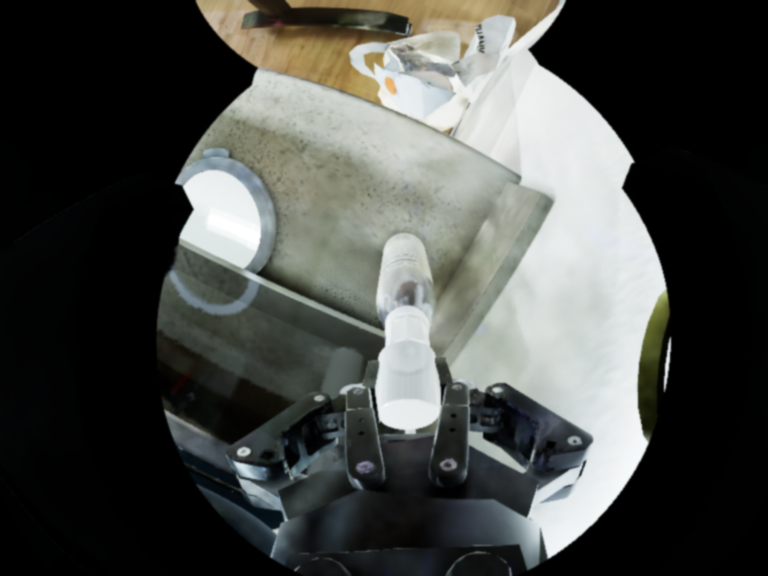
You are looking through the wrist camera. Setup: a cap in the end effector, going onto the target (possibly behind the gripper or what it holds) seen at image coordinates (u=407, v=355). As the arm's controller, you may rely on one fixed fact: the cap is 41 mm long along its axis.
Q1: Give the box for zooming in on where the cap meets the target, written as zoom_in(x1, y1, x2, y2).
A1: zoom_in(360, 310, 480, 430)
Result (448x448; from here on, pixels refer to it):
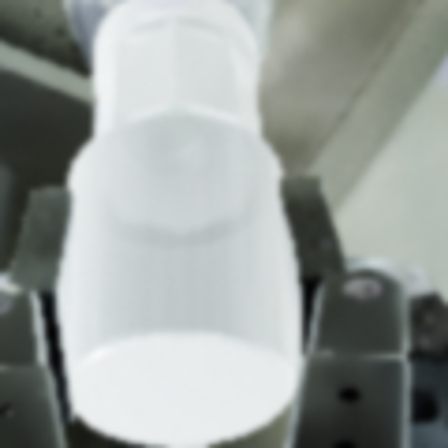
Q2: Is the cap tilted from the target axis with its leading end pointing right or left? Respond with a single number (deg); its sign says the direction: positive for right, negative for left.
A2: -0.3
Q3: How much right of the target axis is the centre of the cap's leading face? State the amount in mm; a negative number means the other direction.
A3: -0.5
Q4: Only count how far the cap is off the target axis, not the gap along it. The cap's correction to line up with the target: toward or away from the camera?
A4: Away
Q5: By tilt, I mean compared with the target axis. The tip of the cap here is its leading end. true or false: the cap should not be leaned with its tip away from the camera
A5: false
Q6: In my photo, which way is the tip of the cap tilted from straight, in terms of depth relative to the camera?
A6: Toward the camera
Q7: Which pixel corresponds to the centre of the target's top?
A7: (177, 170)
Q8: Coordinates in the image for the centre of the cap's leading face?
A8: (175, 187)
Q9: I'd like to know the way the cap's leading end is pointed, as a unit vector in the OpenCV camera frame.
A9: [0.03, -0.57, 0.82]
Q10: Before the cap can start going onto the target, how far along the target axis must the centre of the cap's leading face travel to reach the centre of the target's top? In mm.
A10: 6.6 mm
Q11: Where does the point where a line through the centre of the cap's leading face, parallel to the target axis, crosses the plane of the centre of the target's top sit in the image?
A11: (174, 163)
